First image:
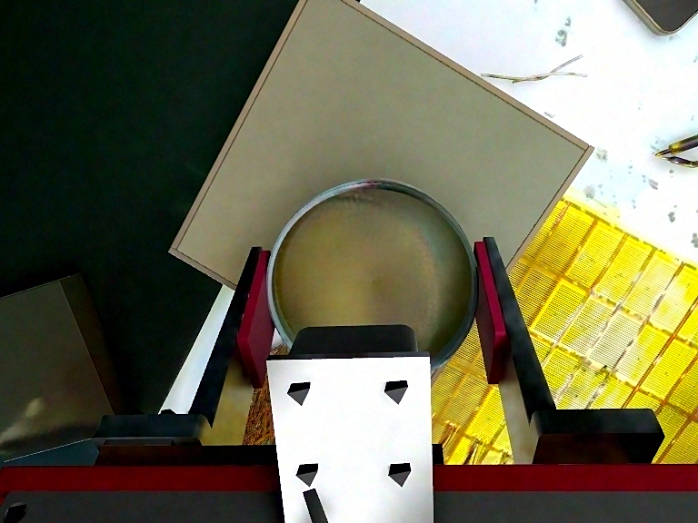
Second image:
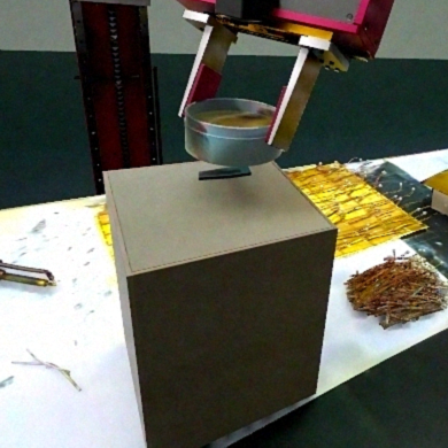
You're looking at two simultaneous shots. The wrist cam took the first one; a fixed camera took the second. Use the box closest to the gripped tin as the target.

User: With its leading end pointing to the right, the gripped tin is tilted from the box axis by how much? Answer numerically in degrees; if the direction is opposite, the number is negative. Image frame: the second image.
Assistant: -1
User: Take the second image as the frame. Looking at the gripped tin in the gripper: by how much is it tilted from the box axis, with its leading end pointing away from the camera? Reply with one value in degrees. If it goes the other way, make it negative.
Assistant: -1
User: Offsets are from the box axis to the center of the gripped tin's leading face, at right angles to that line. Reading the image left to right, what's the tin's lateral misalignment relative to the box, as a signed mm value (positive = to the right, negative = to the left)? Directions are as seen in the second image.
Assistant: +13.8 mm
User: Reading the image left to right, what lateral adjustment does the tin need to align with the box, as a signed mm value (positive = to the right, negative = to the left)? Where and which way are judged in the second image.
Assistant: -13.8 mm
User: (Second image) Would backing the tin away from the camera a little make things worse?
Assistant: Yes
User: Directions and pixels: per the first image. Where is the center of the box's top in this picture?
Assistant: (371, 202)
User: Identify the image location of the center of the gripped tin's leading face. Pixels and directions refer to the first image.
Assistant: (374, 270)
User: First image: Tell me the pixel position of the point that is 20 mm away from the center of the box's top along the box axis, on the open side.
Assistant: (369, 206)
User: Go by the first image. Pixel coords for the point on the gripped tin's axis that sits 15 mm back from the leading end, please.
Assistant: (372, 280)
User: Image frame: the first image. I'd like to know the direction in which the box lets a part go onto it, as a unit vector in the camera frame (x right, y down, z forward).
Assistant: [0.08, -0.19, 0.98]
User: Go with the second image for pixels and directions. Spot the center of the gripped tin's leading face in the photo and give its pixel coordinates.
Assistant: (235, 148)
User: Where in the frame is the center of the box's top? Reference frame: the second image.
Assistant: (215, 198)
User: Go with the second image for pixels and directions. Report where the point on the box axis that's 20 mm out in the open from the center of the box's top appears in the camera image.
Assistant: (215, 174)
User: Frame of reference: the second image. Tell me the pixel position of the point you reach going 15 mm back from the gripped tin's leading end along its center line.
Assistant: (235, 129)
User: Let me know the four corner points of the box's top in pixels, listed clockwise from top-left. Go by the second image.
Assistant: (101, 171), (267, 153), (339, 228), (125, 277)
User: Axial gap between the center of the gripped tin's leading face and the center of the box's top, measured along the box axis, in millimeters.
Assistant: 32.8 mm
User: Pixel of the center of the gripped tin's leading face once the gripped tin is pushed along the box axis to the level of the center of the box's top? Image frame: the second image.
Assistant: (234, 186)
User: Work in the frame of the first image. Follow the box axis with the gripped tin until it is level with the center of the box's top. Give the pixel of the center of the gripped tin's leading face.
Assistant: (376, 255)
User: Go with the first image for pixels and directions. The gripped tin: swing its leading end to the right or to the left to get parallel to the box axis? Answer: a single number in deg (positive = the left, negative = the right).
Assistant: 0
